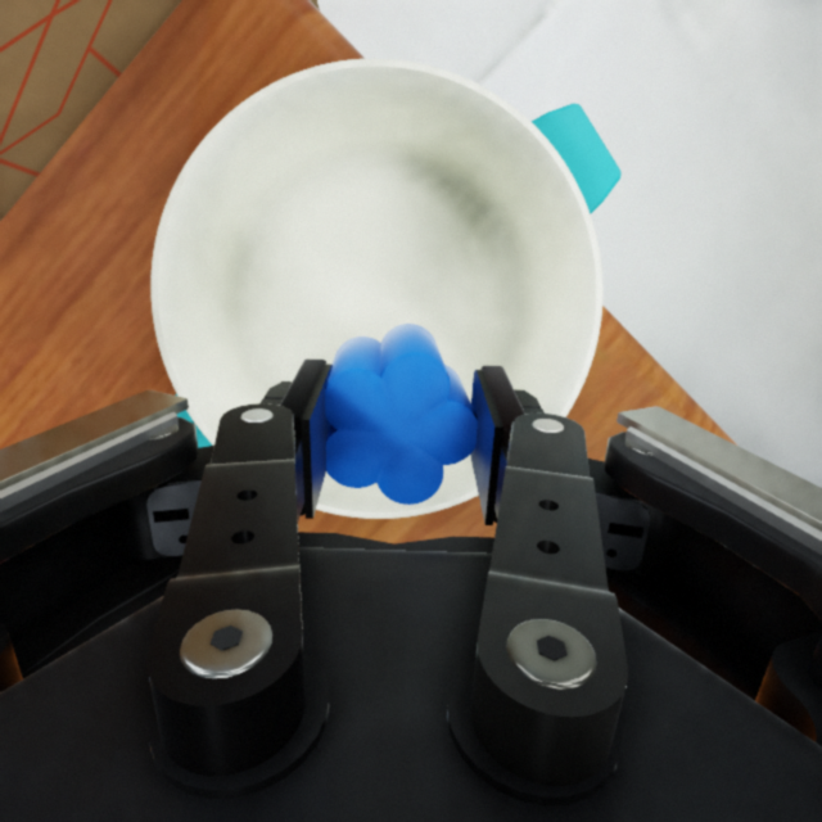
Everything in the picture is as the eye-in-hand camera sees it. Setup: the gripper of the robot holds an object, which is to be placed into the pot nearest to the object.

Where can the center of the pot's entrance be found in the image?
(381, 304)

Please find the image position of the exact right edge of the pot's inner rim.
(595, 304)

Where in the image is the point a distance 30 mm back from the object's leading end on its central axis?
(396, 424)

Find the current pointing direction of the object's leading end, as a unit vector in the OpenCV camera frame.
[-0.04, -0.33, 0.94]

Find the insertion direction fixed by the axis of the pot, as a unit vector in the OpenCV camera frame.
[-0.06, -0.18, 0.98]

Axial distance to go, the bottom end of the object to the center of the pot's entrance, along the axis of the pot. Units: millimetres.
Can't tell exactly from nearly end-on: roughly 0 to 10 mm. A side view would settle it.

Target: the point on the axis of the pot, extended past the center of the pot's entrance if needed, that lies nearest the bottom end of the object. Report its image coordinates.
(382, 304)

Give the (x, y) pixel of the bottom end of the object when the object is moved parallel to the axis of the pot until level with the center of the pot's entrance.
(393, 384)

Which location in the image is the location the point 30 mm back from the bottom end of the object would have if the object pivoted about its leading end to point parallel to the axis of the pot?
(397, 405)

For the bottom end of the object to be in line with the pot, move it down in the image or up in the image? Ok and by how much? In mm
Up, 23.7 mm

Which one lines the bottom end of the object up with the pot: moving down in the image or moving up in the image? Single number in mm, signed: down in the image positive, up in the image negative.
-23.7

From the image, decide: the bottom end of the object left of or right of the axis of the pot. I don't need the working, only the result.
Right

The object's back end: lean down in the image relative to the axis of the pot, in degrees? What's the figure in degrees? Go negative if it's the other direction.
9

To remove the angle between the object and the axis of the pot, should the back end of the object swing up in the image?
Yes
